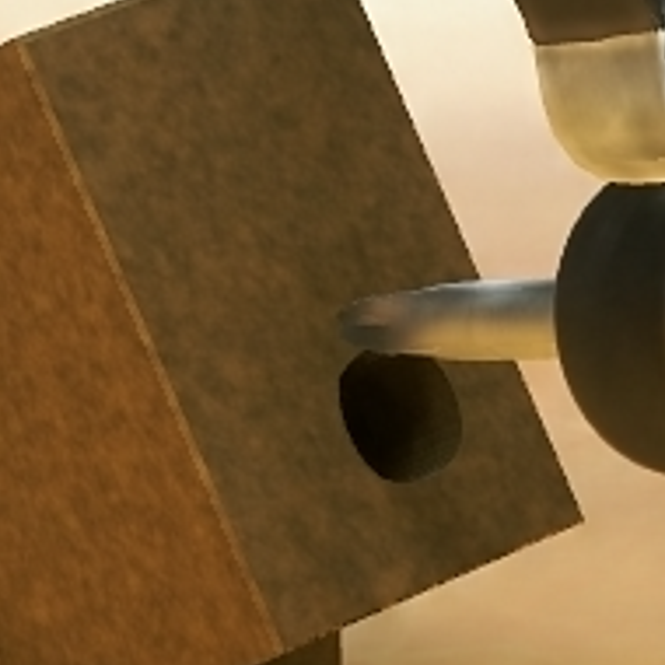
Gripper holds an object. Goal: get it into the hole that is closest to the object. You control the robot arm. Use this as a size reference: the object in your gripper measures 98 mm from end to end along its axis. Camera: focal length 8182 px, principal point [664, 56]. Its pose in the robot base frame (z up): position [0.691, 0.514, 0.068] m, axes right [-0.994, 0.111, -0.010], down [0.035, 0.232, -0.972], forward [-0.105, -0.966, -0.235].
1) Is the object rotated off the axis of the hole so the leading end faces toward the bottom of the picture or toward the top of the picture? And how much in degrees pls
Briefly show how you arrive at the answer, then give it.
Leading end at [349, 323]
30 mm back along its center line: [585, 317]
If it were straight, that would be at [564, 222]
The difference has a component of 95.3 px toward the bottom of the picture
At about 13.12 px/mm, that's 95.3 / 13.12 = 7.3 mm
Its back end leans asin(7.3 / 30) = 14° that way, so its leading end points toward the top of the picture
Answer: up, 14 degrees

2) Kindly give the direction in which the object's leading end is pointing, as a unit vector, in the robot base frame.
[0.54, -0.81, -0.22]

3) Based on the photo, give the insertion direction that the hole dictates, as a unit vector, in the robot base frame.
[0.50, -0.74, -0.45]

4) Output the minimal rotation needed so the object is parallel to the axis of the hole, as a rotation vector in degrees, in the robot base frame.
[12, 8, 0]

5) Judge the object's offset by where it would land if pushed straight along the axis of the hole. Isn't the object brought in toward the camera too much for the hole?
Yes

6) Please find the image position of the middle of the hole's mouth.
[399, 411]

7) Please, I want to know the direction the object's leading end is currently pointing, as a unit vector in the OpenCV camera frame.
[-0.63, 0.04, 0.78]

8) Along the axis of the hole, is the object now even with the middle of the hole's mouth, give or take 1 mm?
no

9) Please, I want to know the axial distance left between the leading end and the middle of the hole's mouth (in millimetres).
10.4 mm

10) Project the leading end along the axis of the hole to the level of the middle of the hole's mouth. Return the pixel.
[278, 357]
